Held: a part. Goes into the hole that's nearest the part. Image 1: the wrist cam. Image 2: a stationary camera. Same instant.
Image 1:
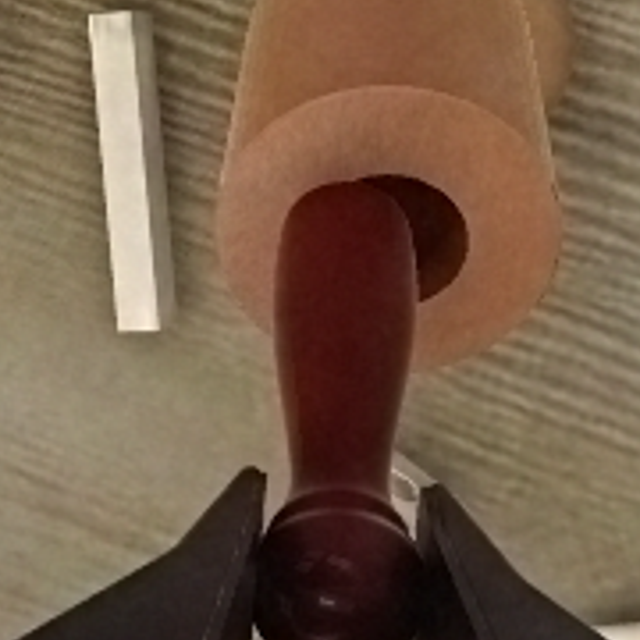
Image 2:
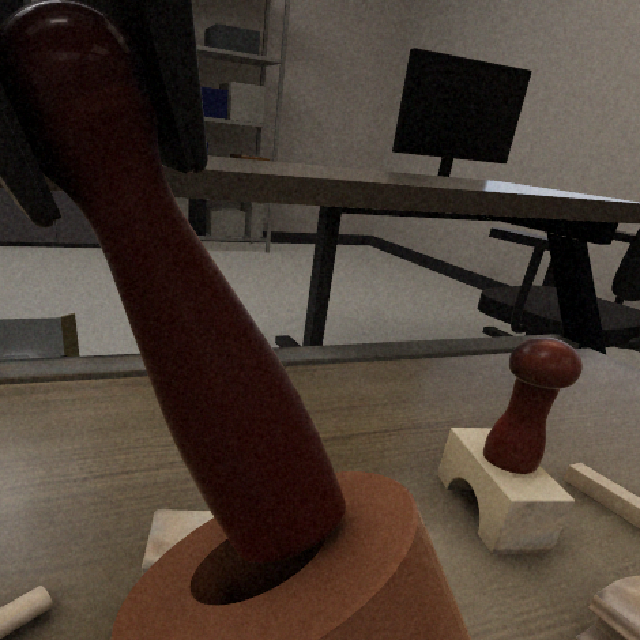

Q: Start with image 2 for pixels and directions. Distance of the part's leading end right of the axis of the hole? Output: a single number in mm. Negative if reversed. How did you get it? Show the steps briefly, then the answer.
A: Leading end at [292, 528], hole at [258, 553]
Gap along the axis ≈ 1.4 mm
Pushed straight in, it lands at [296, 536]
Its miss has a component of 41.8 px right
Scale that way ≈ 6.67 px/mm
Offset = 41.8 / 6.67 = 6.3 mm
Answer: +6.3

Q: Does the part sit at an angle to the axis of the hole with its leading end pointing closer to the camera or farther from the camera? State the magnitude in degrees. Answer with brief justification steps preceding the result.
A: If it were straight, the part would be seen about 65° from end-on
It's seen about 66° from end-on
Its back end leans 66 - 65 = 1° farther from the camera, so its leading end points closer to the camera
Answer: closer, 1°
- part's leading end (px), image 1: [346, 233]
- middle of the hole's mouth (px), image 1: [387, 244]
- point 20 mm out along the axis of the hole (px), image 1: [387, 333]
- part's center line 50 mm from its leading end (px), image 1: [337, 493]
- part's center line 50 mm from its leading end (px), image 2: [129, 198]
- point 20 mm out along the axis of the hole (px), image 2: [198, 437]
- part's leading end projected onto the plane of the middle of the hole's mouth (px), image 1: [346, 227]

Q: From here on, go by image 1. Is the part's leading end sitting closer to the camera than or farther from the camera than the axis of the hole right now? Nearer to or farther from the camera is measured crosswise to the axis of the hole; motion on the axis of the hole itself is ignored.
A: closer

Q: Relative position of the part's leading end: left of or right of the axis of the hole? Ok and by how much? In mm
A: left, 5.7 mm
